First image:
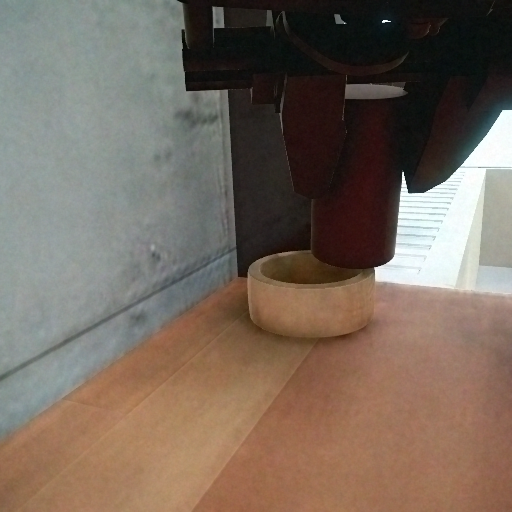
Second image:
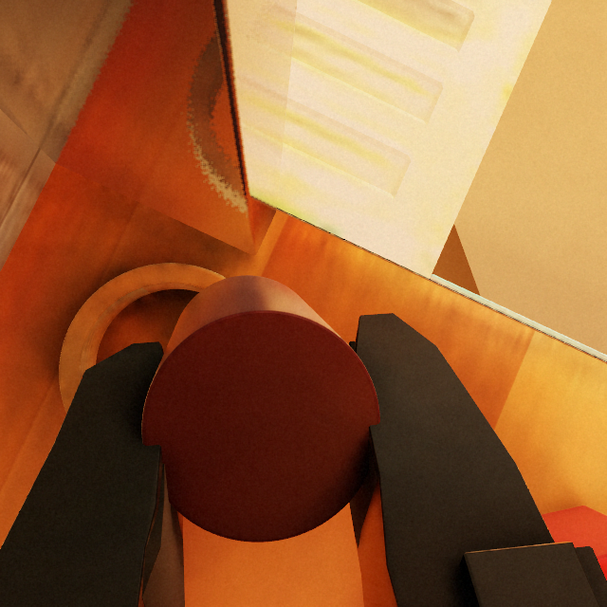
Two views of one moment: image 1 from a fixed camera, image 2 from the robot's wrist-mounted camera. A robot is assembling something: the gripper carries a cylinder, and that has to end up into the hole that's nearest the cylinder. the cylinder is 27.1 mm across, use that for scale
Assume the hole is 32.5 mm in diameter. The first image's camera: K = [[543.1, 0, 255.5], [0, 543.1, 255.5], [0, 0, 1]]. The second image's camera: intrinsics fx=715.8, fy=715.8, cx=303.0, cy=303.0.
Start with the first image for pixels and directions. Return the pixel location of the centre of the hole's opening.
(310,266)
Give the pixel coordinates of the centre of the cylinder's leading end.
(352,251)
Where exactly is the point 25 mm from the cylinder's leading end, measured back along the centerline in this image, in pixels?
(356,177)
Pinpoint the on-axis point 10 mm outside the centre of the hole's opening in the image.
(310,236)
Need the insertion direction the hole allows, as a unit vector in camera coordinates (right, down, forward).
[0.04, 0.96, 0.28]
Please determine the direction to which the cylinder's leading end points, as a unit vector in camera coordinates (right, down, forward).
[0.03, 0.90, 0.43]
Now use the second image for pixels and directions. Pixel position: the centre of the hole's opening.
(170,371)
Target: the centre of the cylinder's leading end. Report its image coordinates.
(247,349)
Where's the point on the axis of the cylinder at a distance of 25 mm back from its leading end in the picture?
(253,379)
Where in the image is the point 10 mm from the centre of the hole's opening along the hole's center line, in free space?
(165,373)
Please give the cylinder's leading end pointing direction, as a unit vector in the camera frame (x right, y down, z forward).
[-0.11, -0.12, 0.99]
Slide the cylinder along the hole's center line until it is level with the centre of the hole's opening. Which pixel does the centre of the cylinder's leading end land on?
(246,348)
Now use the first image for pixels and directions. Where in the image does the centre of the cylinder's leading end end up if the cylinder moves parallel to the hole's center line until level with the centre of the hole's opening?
(352,261)
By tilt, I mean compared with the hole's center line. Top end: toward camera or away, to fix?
away
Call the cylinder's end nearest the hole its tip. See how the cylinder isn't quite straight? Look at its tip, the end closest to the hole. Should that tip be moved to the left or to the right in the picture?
Right
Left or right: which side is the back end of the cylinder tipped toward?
Right
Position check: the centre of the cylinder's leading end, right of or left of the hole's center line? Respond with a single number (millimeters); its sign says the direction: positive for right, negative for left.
13
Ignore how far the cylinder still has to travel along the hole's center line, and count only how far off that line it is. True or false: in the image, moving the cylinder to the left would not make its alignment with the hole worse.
True
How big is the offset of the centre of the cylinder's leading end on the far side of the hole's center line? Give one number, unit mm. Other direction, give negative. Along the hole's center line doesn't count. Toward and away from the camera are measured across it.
6
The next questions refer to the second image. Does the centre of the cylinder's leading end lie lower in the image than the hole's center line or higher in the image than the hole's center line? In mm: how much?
4 mm higher
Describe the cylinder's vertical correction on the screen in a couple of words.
Move it down
